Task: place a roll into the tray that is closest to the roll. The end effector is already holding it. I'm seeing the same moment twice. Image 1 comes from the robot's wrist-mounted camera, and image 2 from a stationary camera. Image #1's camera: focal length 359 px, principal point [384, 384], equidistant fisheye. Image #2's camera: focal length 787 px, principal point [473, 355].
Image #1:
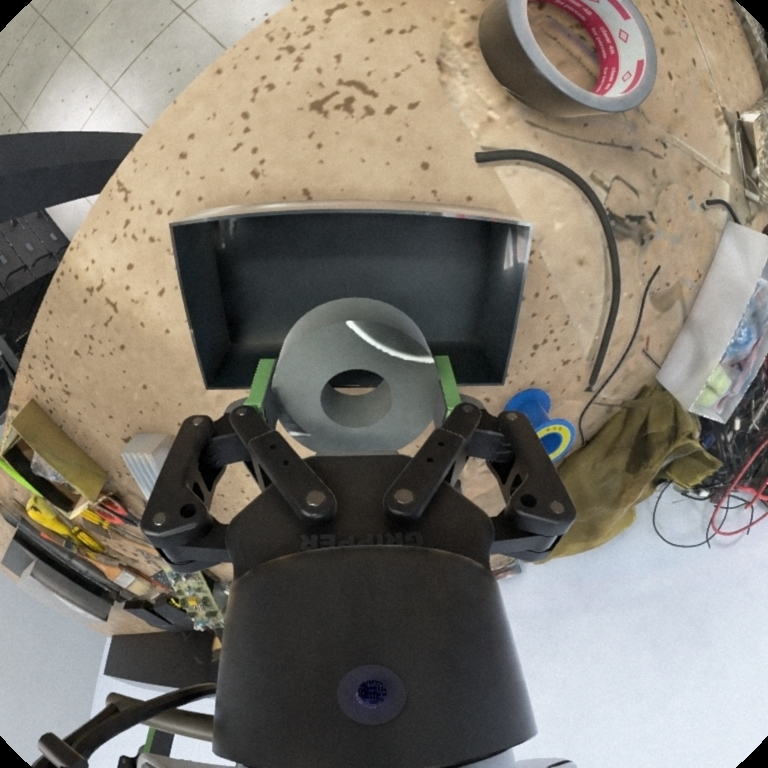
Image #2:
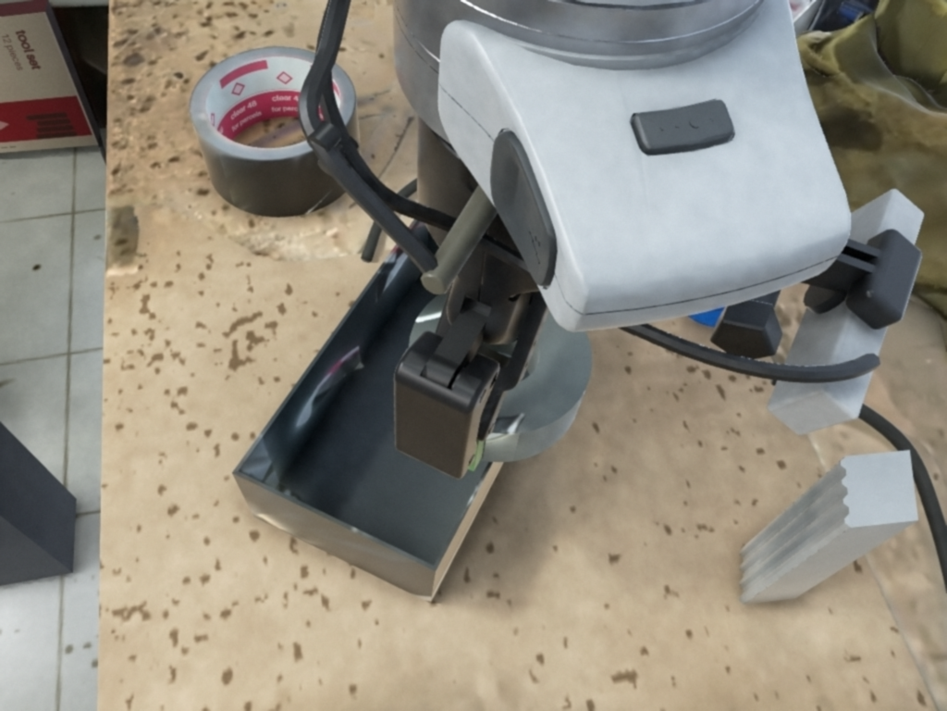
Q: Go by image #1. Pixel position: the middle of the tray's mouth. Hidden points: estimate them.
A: [353, 306]
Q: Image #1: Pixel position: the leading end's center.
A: [355, 368]
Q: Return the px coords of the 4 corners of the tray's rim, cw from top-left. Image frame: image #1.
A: [173, 225], [533, 225], [501, 383], [205, 388]
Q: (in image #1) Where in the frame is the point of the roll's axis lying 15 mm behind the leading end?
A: [355, 384]
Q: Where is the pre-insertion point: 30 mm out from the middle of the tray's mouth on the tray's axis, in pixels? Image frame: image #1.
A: [354, 332]
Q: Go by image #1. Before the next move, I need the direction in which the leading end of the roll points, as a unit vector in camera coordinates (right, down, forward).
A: [-0.09, -0.55, 0.83]
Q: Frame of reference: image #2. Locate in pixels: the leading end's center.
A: [495, 382]
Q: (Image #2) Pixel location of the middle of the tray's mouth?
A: [431, 360]
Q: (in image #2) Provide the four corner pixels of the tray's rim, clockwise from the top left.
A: [429, 201], [591, 269], [432, 571], [238, 471]
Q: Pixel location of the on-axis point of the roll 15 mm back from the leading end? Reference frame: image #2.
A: [498, 366]
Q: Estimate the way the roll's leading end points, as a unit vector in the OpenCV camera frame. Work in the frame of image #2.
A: [-0.06, 0.53, 0.85]
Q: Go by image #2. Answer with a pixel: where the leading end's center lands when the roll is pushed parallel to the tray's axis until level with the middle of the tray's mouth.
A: [494, 388]
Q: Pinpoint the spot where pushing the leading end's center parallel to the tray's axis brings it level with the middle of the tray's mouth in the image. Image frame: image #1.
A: [354, 363]
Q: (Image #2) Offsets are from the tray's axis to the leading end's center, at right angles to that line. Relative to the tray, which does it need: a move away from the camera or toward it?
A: away
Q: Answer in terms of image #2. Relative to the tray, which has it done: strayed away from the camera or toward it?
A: toward
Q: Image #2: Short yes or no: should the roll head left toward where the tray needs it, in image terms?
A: Yes
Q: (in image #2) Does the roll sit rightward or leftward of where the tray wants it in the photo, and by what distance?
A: Rightward, 31.0 mm
